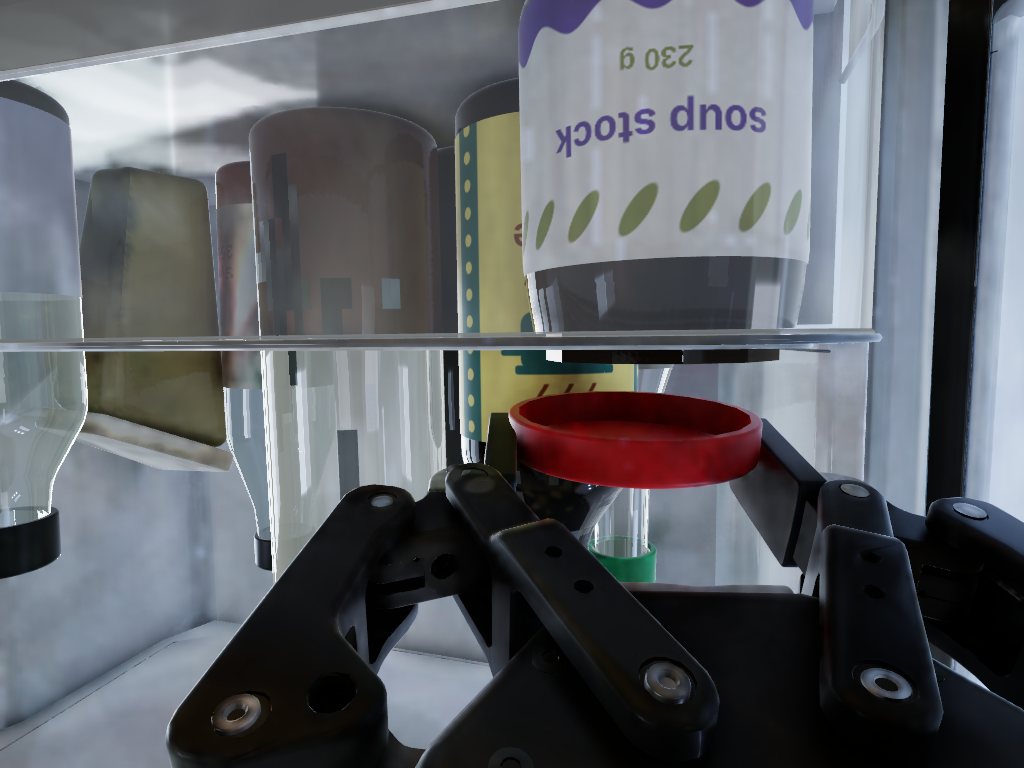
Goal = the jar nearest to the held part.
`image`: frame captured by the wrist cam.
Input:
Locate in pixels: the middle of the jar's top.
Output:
(658, 359)
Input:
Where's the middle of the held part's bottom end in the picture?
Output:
(630, 411)
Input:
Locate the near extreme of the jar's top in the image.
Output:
(661, 365)
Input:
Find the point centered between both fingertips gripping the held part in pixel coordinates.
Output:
(620, 440)
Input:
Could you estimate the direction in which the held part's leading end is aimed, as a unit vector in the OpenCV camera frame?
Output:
[0.00, -0.99, -0.16]
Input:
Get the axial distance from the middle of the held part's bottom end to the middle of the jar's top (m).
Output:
0.0135 m
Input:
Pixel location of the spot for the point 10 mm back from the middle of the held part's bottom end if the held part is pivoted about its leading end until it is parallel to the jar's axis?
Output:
(630, 448)
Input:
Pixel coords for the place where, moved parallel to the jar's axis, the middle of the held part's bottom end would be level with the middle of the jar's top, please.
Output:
(631, 359)
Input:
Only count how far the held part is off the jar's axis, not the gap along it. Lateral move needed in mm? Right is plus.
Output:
6.9 mm
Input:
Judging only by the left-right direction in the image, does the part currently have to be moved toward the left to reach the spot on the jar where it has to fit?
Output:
No
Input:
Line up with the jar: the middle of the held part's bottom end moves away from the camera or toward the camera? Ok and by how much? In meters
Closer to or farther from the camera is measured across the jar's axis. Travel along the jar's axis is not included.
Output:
Unclear from this view: somewhere between 0.0140 m toward and 0.0100 m away. A closer look or another angle would help.
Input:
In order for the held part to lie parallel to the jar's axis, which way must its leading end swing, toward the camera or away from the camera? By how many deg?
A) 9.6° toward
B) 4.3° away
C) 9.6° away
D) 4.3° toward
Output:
B
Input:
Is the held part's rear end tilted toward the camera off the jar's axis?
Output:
No
